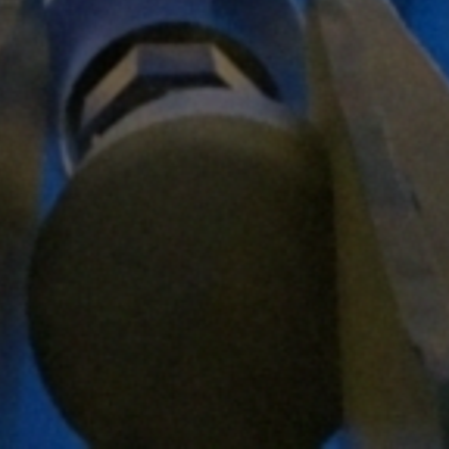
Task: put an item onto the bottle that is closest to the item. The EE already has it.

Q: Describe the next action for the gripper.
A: Tilt the item's back end 4° right and 6° toward the bottom of the picture, pivoting on its leading end. Shift the item 3 mm left. Then slide it straight on.
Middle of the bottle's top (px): (176, 171)
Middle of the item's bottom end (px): (213, 249)
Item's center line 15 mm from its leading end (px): (208, 290)
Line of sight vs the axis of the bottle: 15°
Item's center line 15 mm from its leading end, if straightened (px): (220, 312)
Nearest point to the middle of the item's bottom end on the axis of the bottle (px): (182, 256)
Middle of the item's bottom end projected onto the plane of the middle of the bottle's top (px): (202, 165)
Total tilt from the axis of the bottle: 7°
